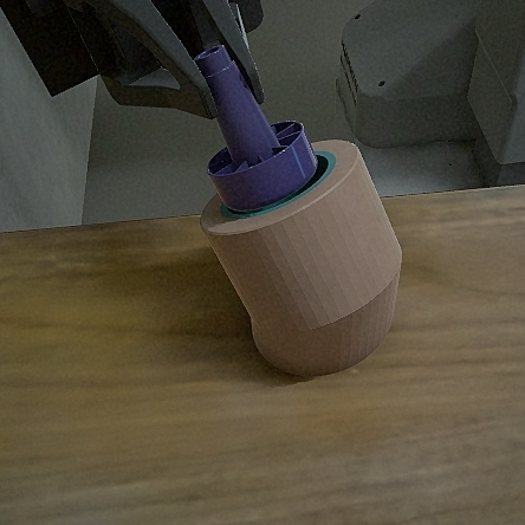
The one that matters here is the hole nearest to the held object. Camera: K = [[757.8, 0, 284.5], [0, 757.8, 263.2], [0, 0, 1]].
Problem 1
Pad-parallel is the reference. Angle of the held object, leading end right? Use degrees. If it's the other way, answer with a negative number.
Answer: 1
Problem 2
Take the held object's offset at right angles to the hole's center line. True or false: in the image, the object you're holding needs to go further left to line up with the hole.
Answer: False
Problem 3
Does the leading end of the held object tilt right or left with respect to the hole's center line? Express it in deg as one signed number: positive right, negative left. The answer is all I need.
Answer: -1
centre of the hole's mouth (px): (277, 183)
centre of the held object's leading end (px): (272, 186)
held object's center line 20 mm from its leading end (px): (248, 135)
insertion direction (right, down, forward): [0.41, 0.81, 0.43]
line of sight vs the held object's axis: 69 degrees
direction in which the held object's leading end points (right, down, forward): [0.40, 0.80, 0.44]
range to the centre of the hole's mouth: 26.5 cm
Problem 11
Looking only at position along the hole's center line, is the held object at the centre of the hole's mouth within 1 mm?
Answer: yes
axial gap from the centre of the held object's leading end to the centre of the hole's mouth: 1 mm
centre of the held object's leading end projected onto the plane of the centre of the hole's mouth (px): (273, 187)
